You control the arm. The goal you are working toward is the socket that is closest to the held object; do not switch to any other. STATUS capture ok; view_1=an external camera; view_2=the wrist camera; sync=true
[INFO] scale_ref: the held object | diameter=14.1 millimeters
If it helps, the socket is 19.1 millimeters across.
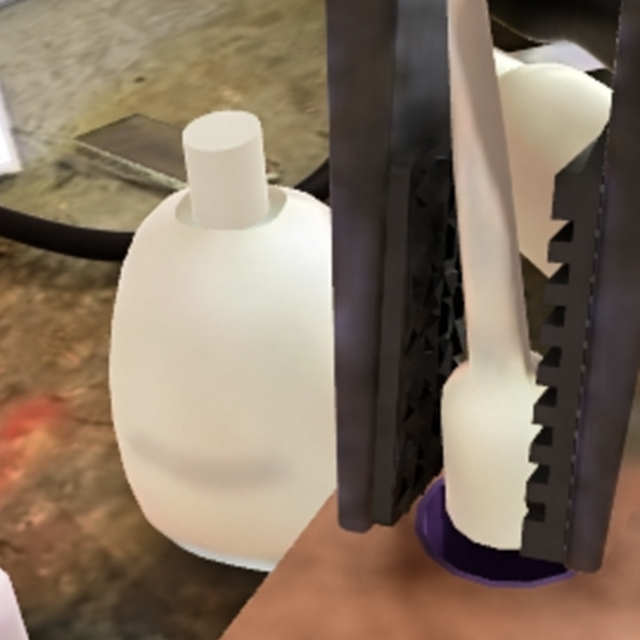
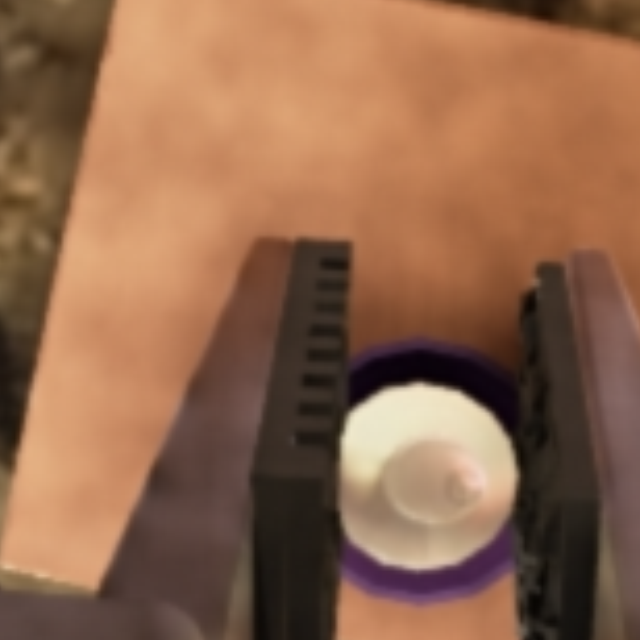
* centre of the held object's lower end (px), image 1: [514, 499]
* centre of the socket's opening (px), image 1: [513, 519]
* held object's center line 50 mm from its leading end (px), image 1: [480, 137]
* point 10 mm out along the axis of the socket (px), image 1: [512, 454]
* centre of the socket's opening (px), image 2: [421, 472]
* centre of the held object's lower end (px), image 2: [419, 476]
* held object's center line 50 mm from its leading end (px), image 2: [440, 482]
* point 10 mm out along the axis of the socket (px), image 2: [420, 485]
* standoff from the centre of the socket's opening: 3.1 mm
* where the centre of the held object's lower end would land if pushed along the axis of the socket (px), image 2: [419, 472]
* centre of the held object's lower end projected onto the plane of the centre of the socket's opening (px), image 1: [514, 519]
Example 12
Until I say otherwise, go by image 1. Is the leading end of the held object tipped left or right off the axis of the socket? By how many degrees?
right, 2.8 deg
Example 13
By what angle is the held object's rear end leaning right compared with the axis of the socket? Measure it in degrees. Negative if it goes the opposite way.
-2.8
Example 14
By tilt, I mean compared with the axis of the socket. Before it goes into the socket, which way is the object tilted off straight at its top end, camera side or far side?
Camera side
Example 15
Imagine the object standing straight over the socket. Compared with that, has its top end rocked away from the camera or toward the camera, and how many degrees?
Toward the camera, 4.9 degrees.
